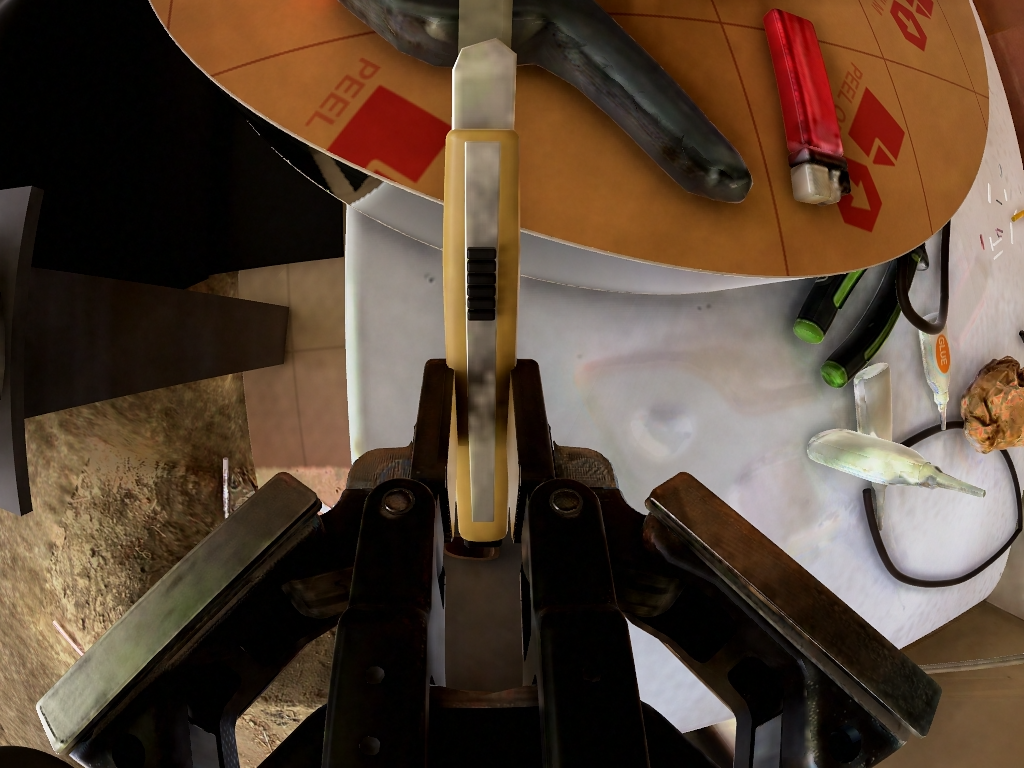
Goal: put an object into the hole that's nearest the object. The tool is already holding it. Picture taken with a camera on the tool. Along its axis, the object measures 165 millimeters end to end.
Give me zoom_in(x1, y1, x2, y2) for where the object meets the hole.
zoom_in(390, 390, 600, 600)
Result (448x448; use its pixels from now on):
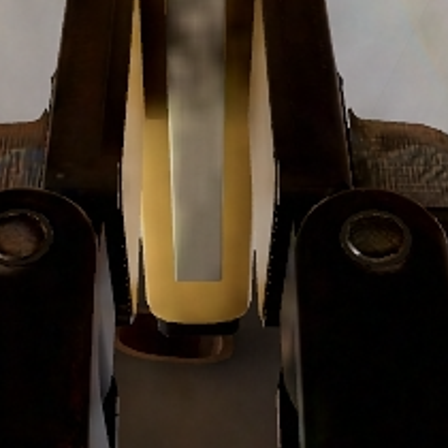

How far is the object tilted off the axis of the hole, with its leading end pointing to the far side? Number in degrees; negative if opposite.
14

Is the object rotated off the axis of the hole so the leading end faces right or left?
right

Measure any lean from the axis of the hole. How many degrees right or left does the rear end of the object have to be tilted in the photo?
7° right.

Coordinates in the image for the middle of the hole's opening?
(170, 335)

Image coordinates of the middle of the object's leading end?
(199, 322)

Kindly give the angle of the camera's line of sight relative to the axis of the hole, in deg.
49

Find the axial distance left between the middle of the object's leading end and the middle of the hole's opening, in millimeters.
3.8

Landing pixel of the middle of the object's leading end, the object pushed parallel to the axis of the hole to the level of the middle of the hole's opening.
(195, 340)

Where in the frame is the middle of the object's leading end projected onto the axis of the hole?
(173, 316)
